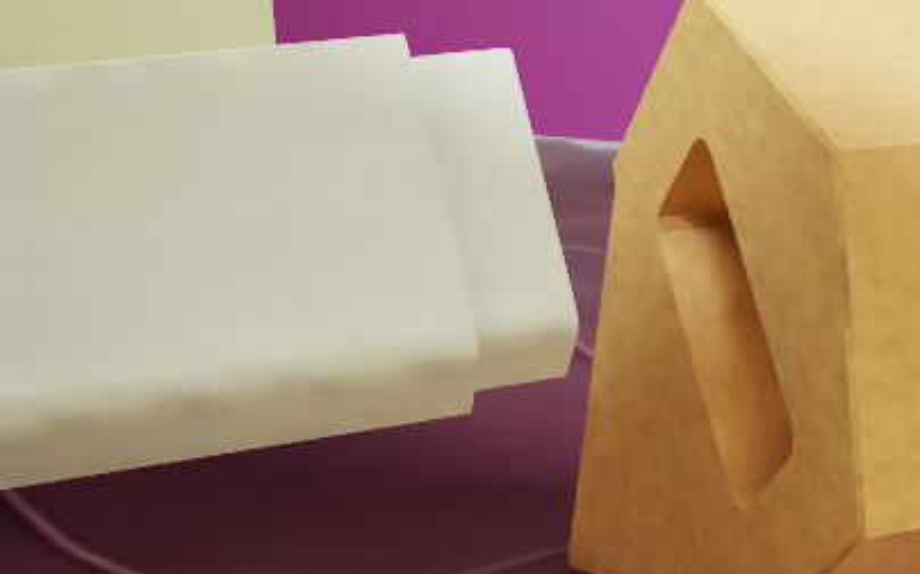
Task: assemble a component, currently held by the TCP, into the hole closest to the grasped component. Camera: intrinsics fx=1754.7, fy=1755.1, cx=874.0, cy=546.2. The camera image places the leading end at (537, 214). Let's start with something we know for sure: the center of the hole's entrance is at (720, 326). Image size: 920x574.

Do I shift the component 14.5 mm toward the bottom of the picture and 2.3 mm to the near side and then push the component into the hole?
Not yet. Swing the component's rear end 2° toward the top of the picture and 6° to the near side, pivoting on its leading end. Then make that move, and push it straight in.

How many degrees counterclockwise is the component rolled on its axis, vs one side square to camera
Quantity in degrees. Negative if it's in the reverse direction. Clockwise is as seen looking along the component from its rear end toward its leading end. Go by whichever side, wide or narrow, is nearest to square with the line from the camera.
+26

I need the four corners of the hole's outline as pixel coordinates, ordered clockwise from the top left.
(702, 124), (799, 447), (738, 519), (653, 221)

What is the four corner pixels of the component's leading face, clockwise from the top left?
(508, 40), (580, 324), (564, 382), (499, 116)

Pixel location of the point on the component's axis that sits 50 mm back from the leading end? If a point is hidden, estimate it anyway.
(48, 277)

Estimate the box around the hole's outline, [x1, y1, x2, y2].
[653, 124, 799, 519]

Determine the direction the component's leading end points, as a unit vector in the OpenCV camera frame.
[0.93, -0.19, 0.32]

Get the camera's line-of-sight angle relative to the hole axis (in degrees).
68°

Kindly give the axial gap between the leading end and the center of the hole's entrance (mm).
19.2 mm

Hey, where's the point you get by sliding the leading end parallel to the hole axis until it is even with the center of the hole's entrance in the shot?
(699, 200)

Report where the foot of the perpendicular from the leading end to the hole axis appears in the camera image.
(560, 345)

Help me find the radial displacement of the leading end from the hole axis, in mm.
14.7 mm
